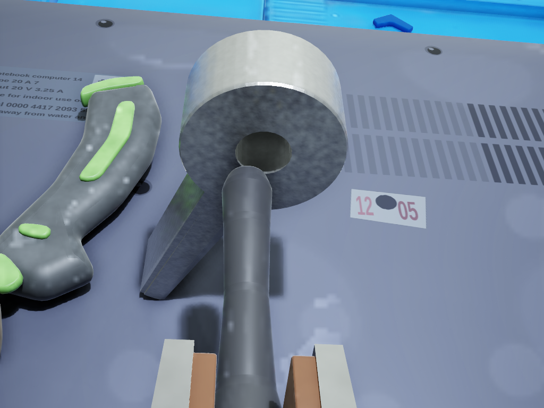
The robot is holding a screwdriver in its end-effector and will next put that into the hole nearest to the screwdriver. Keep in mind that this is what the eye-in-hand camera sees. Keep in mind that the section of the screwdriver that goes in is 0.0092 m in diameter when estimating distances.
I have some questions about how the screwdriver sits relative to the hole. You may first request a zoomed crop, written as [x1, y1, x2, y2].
[90, 110, 350, 370]
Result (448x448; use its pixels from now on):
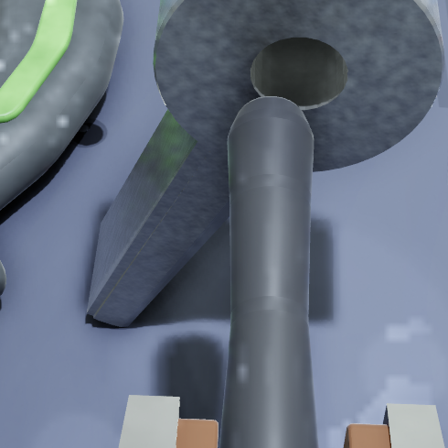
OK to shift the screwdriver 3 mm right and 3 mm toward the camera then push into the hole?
No. Swing the screwdriver's back end 6° toward the camera, pivoting on its leading end. Then make that move, and slide it straight in.
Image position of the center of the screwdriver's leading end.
(270, 109)
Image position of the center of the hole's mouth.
(299, 74)
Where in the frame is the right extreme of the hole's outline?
(348, 75)
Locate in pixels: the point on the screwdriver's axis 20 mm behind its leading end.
(269, 263)
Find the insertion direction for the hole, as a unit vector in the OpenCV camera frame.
[-0.01, -0.72, 0.69]
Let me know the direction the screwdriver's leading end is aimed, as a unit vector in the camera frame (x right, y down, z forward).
[-0.02, -0.79, 0.61]
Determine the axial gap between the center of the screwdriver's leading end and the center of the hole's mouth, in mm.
3
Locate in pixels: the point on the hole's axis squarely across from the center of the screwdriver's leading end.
(299, 90)
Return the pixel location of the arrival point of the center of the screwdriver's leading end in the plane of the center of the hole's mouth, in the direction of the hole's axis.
(271, 94)
